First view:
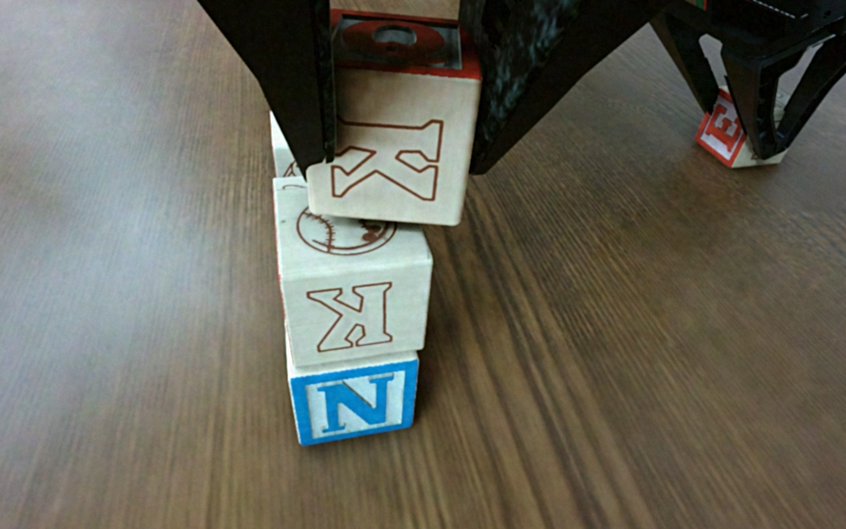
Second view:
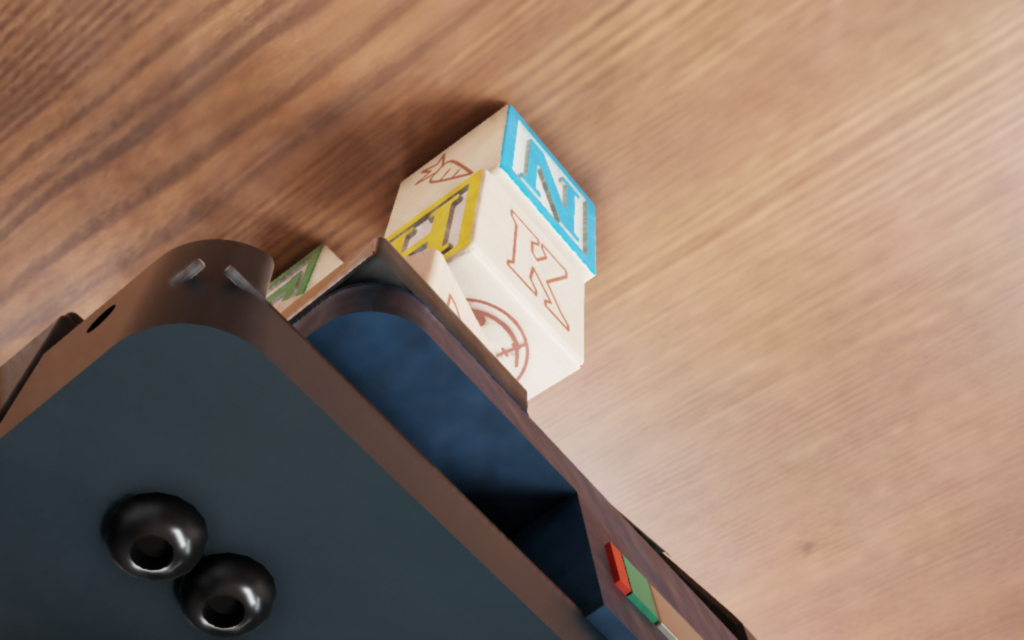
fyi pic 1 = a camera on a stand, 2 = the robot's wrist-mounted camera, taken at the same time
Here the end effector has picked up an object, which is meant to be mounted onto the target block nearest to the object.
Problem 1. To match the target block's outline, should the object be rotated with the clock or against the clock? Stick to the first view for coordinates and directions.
against
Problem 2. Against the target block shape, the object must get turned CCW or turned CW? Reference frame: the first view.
CCW
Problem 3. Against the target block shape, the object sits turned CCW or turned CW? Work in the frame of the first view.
CW
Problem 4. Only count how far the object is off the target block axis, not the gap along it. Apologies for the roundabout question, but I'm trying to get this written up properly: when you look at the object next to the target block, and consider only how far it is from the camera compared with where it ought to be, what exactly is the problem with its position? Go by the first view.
It's too far from the camera
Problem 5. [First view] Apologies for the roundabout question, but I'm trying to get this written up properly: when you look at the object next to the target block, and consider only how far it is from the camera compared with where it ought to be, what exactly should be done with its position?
Move it closer to the camera
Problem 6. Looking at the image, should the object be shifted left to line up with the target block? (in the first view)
Yes
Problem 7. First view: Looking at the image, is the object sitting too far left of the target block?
No
